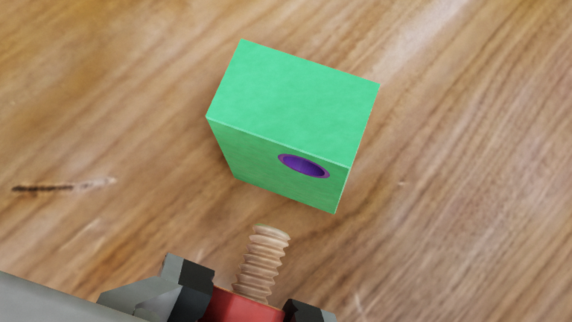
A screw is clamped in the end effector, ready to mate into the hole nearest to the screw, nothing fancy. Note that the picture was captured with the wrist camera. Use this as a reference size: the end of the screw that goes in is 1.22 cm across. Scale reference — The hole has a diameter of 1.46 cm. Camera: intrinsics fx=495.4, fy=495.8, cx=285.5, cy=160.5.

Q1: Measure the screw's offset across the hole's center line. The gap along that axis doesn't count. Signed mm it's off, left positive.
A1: 1.8 mm
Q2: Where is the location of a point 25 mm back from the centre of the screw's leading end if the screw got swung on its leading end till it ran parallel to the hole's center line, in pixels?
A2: (241,309)
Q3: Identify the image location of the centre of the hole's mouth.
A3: (303,166)
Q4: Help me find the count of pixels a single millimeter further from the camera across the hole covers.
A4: 0.8
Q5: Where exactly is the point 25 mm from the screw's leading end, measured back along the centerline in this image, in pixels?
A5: (243,309)
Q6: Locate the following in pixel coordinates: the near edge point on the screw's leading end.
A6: (273,226)
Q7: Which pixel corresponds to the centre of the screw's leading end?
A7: (273,229)
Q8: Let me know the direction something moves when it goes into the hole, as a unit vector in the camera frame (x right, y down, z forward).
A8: [0.36, -0.89, 0.27]
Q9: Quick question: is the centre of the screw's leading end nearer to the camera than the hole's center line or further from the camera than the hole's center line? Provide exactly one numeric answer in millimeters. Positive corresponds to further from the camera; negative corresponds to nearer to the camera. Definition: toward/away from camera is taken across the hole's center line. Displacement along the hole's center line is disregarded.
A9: -3.7
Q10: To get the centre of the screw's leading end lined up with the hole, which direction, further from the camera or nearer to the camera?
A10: further
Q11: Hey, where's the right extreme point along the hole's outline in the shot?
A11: (324,174)
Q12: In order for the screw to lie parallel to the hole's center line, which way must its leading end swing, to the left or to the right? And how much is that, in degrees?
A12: right, 1°
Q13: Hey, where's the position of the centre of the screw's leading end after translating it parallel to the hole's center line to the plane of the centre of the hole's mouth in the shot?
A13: (299,161)
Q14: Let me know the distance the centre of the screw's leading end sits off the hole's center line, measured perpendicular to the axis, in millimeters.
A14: 4.1 mm
